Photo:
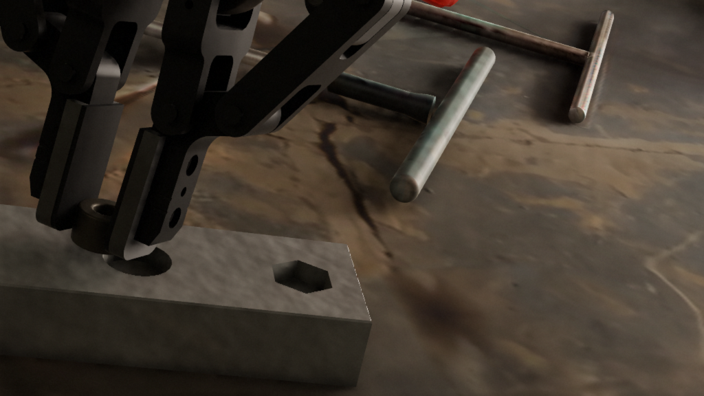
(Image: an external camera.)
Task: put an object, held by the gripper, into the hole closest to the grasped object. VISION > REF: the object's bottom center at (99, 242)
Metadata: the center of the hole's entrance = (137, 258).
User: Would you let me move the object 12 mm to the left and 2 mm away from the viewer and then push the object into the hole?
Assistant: No. That move goes the wrong way. Tilt the object's upper end 4 degrees to the left and 5 degrees toward the viewer, pivoting on its bottom. Shift the object 12 mm to the right and 2 mm away from the viewer. Then slide it straight in.
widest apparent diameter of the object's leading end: 59 px
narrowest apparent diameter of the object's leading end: 23 px
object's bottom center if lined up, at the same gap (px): (139, 245)
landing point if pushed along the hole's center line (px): (97, 255)
